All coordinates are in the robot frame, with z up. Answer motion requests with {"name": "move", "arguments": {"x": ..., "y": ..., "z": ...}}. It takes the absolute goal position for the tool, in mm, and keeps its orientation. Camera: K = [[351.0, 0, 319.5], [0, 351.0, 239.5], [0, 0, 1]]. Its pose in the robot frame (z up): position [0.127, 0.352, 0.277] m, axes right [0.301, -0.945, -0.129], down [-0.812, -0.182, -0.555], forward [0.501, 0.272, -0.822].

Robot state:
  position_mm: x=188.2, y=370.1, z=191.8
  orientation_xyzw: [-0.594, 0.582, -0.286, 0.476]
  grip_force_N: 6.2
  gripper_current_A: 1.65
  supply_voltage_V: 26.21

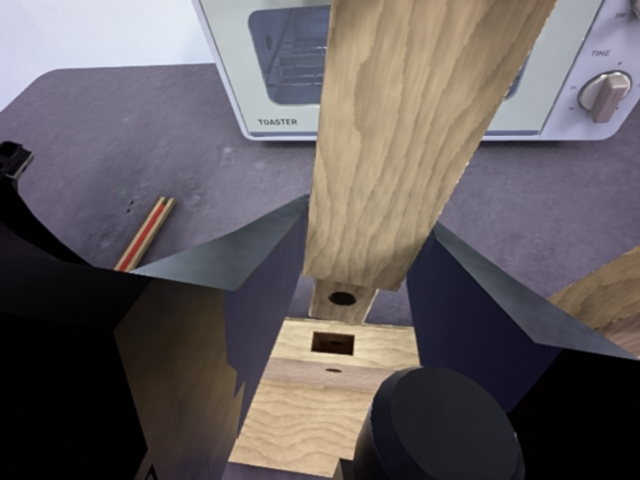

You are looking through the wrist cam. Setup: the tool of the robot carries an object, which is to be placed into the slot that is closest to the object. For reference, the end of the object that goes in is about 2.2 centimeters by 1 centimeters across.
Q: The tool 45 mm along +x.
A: {"name": "move", "arguments": {"x": 233.2, "y": 370.1, "z": 191.8}}
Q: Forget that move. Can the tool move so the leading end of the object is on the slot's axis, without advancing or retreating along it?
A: {"name": "move", "arguments": {"x": 191.9, "y": 379.1, "z": 191.8}}
